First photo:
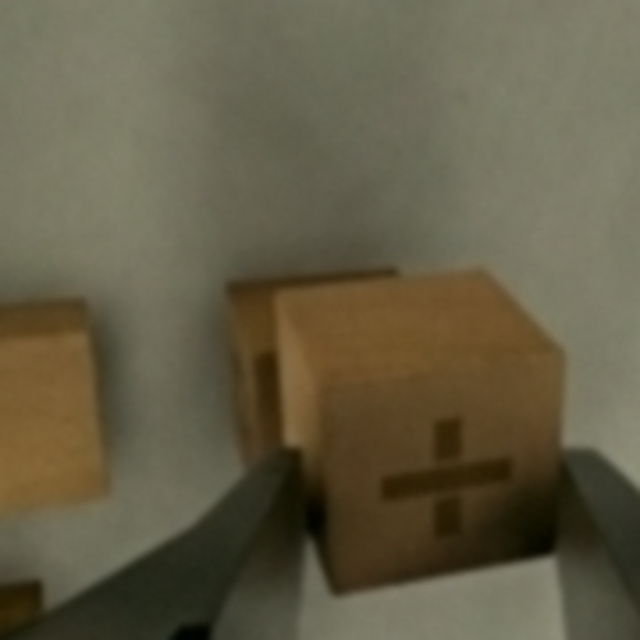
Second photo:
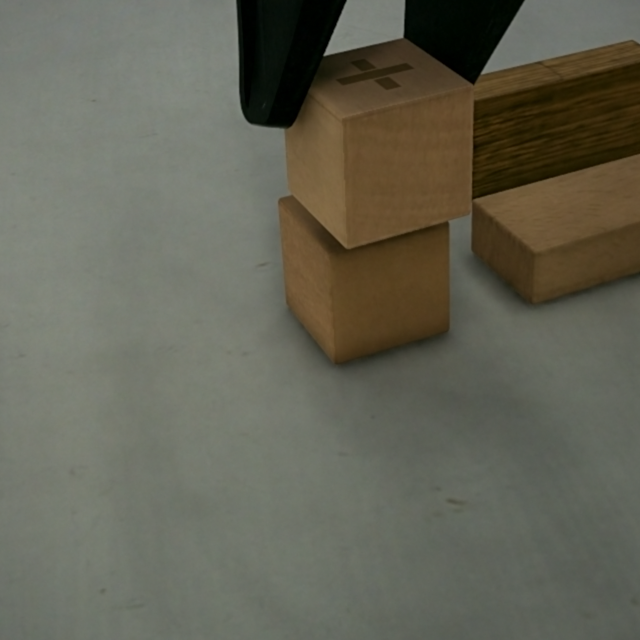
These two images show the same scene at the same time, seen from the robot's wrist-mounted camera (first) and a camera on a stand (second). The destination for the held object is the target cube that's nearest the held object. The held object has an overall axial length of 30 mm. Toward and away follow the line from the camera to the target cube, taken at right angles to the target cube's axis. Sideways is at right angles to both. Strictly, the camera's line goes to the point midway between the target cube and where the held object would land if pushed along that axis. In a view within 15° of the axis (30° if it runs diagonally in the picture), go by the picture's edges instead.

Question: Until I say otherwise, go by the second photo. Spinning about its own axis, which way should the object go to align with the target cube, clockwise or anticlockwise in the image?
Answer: It should go clockwise.
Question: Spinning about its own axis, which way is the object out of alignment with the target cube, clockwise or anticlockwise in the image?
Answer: It's out anticlockwise.
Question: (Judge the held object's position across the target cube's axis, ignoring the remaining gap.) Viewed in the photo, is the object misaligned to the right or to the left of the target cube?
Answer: Right
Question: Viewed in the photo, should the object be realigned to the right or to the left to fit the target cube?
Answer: Left
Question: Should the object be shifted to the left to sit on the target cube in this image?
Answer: Yes
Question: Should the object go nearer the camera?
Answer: No
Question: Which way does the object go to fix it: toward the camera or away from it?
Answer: Away from the camera, 13.6 mm.
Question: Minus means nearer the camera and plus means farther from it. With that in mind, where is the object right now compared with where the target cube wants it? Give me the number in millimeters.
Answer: -13.6 mm
